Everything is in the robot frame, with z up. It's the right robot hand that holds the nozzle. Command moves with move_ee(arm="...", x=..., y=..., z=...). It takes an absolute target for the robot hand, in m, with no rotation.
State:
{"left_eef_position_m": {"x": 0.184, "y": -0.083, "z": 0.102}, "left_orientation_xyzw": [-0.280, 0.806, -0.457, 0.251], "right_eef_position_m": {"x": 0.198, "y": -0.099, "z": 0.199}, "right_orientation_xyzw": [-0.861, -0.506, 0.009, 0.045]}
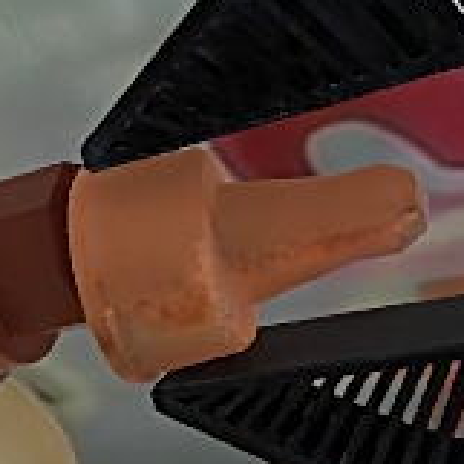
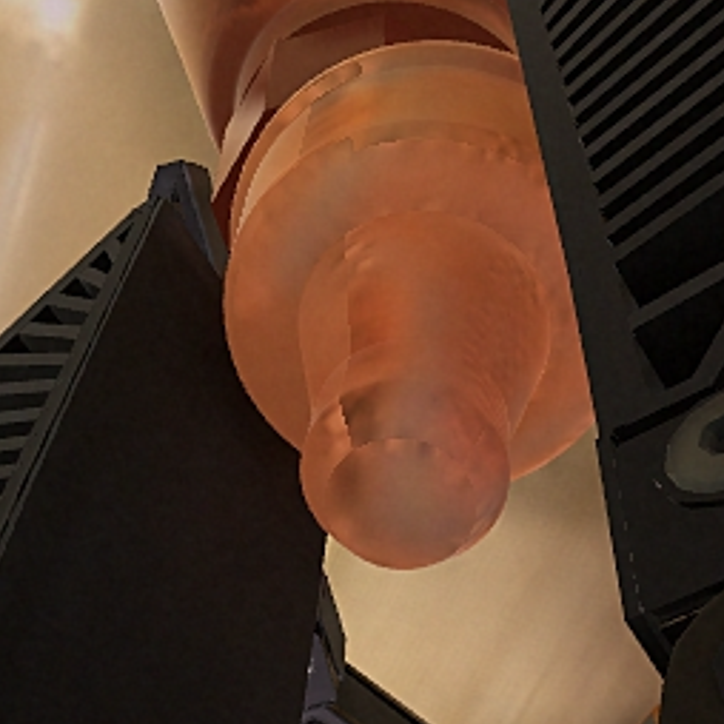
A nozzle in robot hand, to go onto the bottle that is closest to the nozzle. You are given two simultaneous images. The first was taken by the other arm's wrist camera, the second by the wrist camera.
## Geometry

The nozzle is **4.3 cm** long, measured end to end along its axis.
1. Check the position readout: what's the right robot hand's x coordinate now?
0.198 m
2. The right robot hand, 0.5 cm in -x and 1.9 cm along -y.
move_ee(arm="right", x=0.193, y=-0.118, z=0.199)
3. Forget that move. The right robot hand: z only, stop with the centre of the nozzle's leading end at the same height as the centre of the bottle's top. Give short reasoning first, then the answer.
Now at {"x": 0.198, "y": -0.099, "z": 0.199}
Move by {"x": 0.000, "y": 0.000, "z": -0.003}
x: 0.198 + 0.000 = 0.198
y: -0.099 + 0.000 = -0.099
z: 0.199 - 0.003 = 0.196
Final answer: move_ee(arm="right", x=0.198, y=-0.099, z=0.196)
